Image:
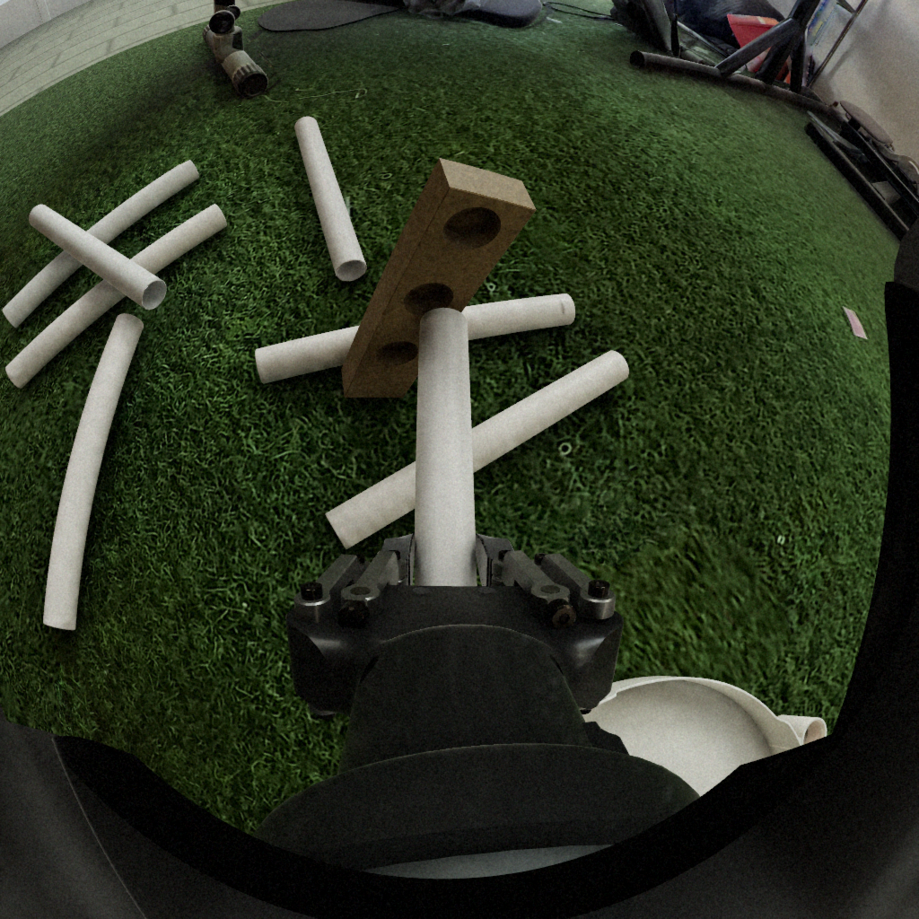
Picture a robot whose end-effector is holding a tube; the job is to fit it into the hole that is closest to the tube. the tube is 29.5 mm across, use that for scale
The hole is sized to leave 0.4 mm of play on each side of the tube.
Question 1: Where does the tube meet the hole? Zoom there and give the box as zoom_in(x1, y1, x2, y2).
zoom_in(360, 250, 580, 470)
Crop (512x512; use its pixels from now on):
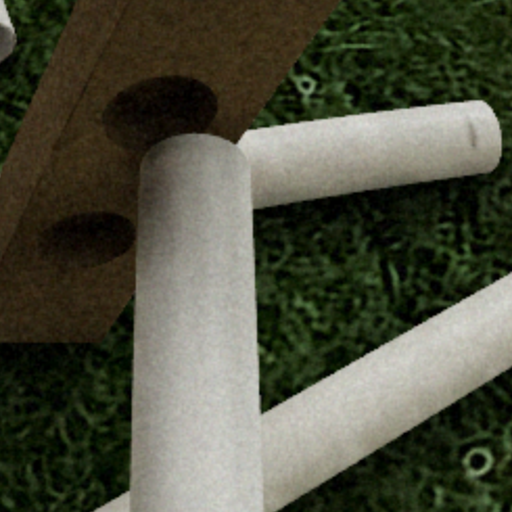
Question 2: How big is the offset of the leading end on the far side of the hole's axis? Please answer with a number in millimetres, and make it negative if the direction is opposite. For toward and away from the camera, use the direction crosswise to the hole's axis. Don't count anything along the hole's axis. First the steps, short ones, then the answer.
Leading end at (195, 170), hole at (159, 115)
Gap along the axis ≈ 5.9 mm
Pushed straight in, it lands at (190, 153)
Its miss has a component of 44.1 px farther from the camera
Scale that way ≈ 2.26 px/mm
Offset = 44.1 / 2.26 = 19.5 mm
Answer: 19.5
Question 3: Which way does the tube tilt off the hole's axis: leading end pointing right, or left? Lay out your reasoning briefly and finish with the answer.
Leading end at (195, 170)
50 mm back along its center line: (195, 323)
If it were straight, that would be at (234, 331)
The difference has a component of 36.0 px left
At about 4.09 px/mm, that's 36.0 / 4.09 = 8.8 mm
Its back end leans asin(8.8 / 50) = 10° that way, so its leading end points right
Answer: right
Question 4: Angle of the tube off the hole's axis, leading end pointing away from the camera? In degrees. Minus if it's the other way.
8
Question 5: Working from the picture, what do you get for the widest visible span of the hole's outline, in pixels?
119
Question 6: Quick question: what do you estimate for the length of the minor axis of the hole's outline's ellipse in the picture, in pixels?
72
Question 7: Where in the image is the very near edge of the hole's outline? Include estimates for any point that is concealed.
(150, 78)
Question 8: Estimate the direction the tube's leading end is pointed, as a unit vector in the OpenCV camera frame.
[-0.02, -0.90, 0.43]
